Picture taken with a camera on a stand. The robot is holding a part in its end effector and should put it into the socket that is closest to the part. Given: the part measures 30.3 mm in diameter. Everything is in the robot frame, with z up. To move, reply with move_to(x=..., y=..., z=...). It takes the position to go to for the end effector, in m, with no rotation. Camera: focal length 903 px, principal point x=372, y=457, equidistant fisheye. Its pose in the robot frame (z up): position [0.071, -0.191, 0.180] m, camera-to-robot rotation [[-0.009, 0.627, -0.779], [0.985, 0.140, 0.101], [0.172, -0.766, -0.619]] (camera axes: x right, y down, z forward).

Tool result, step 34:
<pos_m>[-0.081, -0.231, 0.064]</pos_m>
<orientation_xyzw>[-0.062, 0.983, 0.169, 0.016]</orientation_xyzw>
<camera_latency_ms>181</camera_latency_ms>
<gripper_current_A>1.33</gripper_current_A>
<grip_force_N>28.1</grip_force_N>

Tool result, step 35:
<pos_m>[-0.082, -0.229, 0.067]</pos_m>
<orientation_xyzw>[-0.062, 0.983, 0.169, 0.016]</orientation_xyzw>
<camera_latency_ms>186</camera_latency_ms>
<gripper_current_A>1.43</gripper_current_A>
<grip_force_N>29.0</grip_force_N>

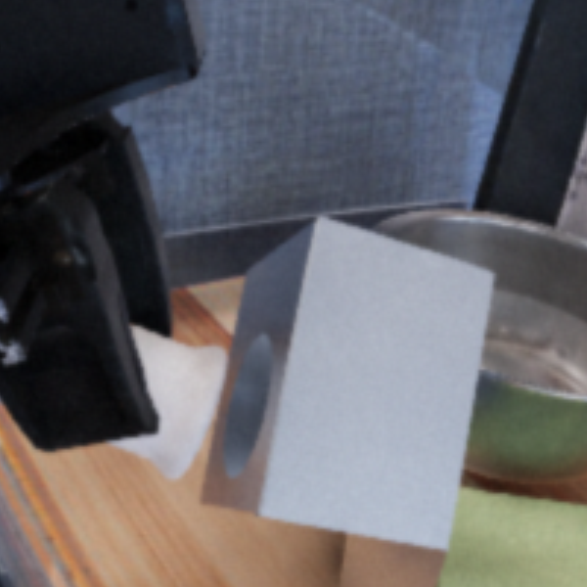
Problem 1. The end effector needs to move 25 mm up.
move_to(x=-0.082, y=-0.229, z=0.092)

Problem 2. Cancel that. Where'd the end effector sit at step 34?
[-0.081, -0.231, 0.064]

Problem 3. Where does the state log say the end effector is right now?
[-0.082, -0.229, 0.067]
